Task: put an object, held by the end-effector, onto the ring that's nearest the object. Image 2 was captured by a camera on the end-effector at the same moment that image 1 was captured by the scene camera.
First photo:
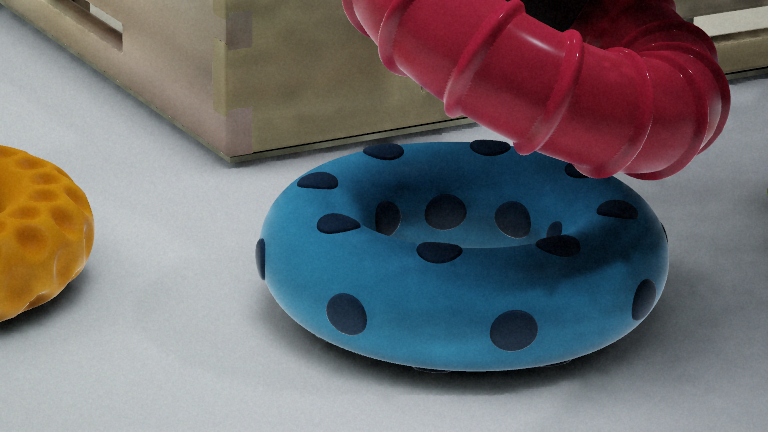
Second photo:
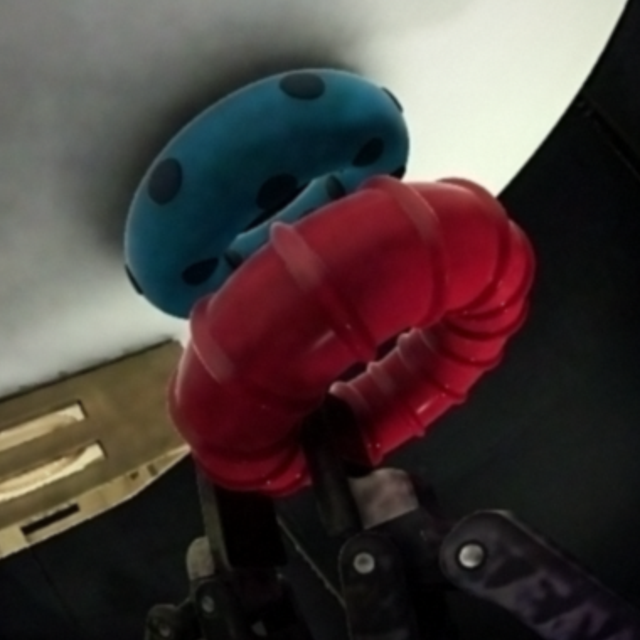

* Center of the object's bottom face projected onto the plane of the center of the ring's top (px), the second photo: [286, 246]
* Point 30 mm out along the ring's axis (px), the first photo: [471, 69]
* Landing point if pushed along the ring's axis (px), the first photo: [501, 188]
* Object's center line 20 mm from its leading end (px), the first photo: [545, 12]
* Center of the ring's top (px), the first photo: [467, 191]
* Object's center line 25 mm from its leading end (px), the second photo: [393, 394]

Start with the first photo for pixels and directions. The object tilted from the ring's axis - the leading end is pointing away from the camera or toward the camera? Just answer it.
Away
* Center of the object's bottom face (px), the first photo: [505, 84]
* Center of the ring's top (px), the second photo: [303, 245]
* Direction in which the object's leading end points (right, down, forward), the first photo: [-0.43, 0.81, 0.40]

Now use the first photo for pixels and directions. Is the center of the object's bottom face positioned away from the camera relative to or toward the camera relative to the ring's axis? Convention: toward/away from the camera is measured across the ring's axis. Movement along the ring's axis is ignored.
Away

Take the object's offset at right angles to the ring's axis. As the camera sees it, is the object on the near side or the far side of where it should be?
the far side
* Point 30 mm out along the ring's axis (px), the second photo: [364, 327]
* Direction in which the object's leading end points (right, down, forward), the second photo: [-0.44, -0.61, 0.66]

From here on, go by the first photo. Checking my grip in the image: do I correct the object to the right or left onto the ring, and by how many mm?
Left, 8 mm

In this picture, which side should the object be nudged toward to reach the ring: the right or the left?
It should be nudged toward the left.
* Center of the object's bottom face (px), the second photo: [340, 321]

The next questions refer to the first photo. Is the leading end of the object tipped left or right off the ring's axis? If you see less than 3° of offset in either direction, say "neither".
Left

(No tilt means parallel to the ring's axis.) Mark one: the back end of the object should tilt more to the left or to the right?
left
